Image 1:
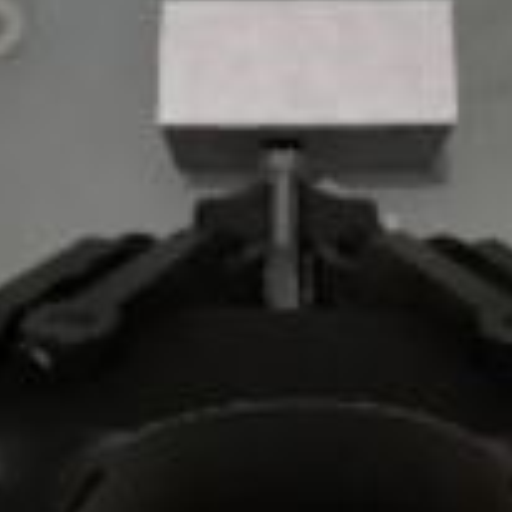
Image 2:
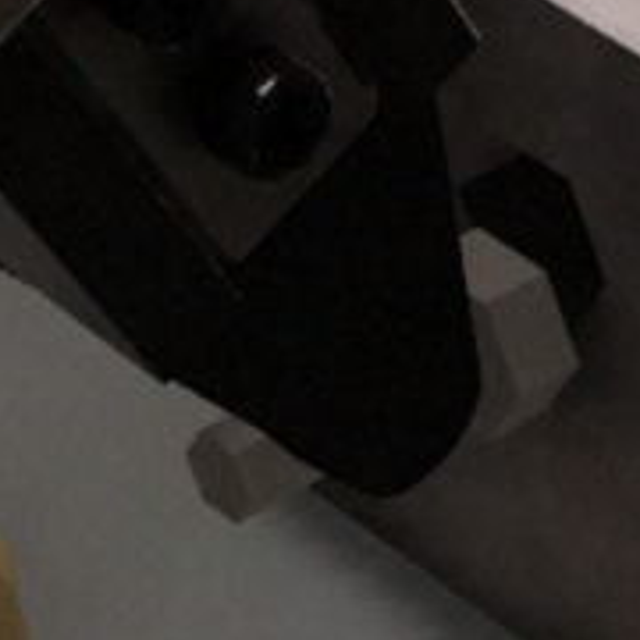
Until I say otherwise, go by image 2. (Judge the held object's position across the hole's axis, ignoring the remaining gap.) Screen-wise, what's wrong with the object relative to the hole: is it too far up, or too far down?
It's too far down on the screen.
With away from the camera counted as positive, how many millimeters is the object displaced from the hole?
3.3 mm
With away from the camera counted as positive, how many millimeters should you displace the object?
-3.3 mm
